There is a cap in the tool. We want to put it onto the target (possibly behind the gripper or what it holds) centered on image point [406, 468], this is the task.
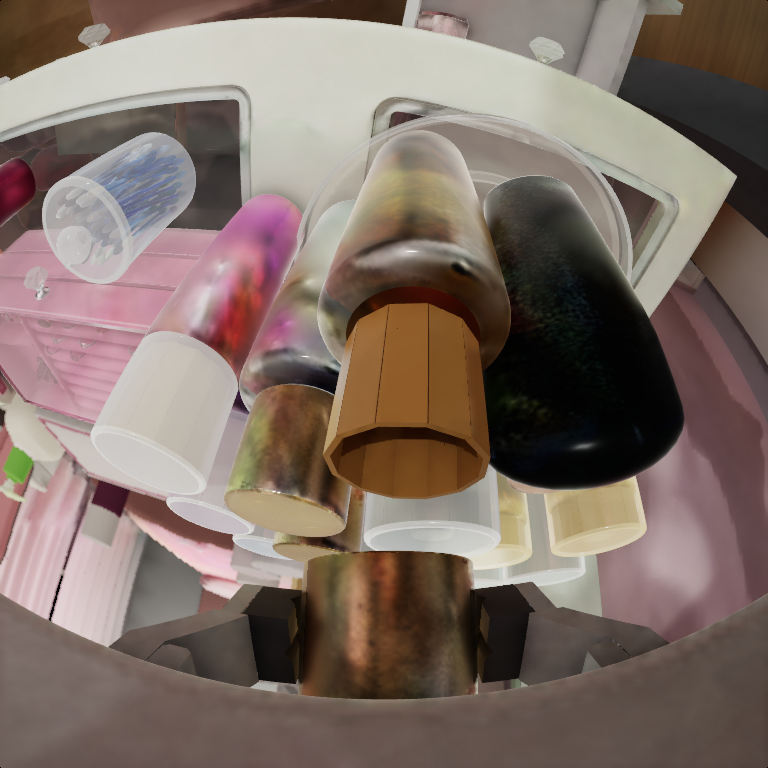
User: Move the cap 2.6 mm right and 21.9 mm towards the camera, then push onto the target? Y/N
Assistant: No. Swing the cap's rear end 4.2° left, pivoting on its leading end. Then make that move, and guide it straight on.
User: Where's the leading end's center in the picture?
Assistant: (388, 568)
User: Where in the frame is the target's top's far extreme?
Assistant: (403, 499)
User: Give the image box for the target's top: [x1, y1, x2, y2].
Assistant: [323, 422, 488, 499]
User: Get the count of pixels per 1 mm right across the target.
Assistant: 4.9
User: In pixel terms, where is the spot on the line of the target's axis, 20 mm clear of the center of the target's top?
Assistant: (401, 564)
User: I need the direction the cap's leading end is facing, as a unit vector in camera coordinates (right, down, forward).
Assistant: [0.00, -0.78, 0.62]
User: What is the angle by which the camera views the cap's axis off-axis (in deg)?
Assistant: 79.7°
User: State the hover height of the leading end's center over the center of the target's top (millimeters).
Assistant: 16.5 mm
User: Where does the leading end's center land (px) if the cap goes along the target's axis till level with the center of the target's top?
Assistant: (393, 506)
